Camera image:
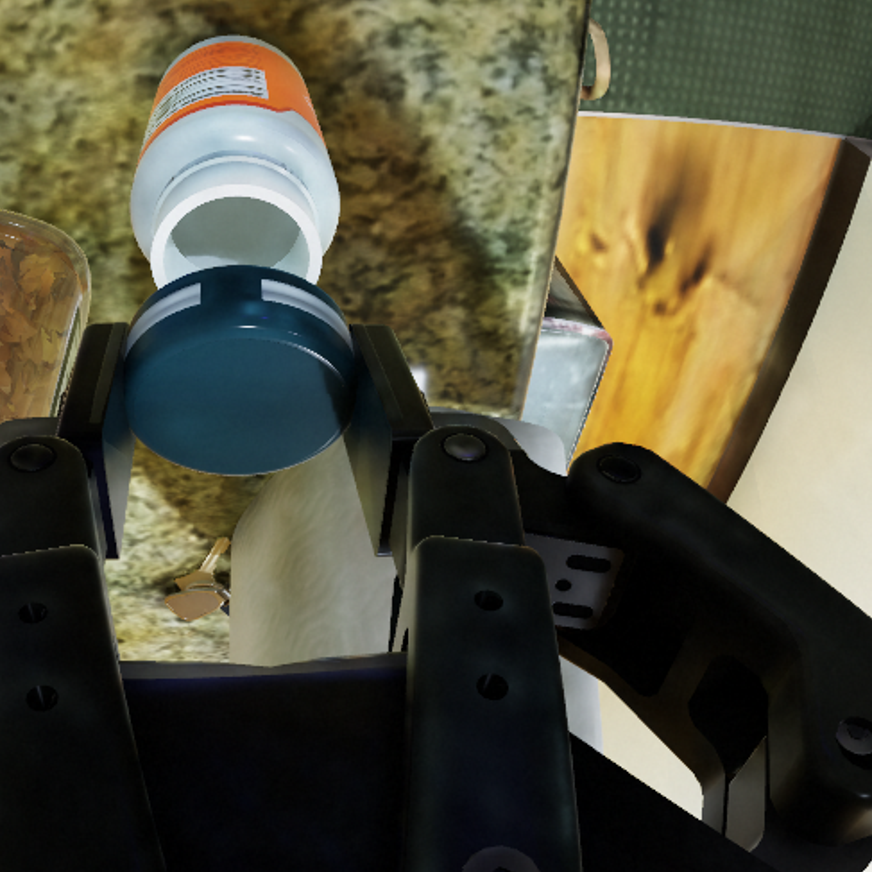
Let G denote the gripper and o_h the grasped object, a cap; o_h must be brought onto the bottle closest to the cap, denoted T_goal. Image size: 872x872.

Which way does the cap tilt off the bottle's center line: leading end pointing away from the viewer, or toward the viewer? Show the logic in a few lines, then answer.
If it were straight, the cap would be seen about 37° from end-on
It's seen about 47° from end-on
Its back end leans 47 - 37 = 10° away from the viewer, so its leading end points toward the viewer
Answer: toward

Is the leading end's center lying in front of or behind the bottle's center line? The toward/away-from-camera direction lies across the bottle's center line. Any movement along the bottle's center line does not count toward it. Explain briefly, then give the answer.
Leading end at (238, 349), bottle at (236, 262)
Gap along the axis ≈ 33.9 mm
Pushed straight on, it lands at (235, 251)
Its miss has a component of 10.5 px toward the viewer
Scale that way ≈ 4.09 px/mm
Offset = 10.5 / 4.09 = 2.6 mm
Answer: in front

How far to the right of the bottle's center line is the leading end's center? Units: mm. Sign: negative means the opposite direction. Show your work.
Leading end at (238, 349), bottle at (236, 262)
Gap along the axis ≈ 33.9 mm
Pushed straight on, it lands at (235, 251)
Its miss has a component of 0.9 px to the left
Scale that way ≈ 4.76 px/mm
Offset = 0.9 / 4.76 = 0.2 mm
Answer: -0.2

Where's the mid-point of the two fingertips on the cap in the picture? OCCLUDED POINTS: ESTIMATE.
(238, 368)

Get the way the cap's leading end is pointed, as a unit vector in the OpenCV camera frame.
[-0.07, -0.78, 0.63]

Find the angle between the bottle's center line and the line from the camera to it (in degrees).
31

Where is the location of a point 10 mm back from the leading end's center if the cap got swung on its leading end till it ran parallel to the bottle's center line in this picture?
(239, 386)

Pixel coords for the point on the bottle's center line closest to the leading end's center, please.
(239, 361)
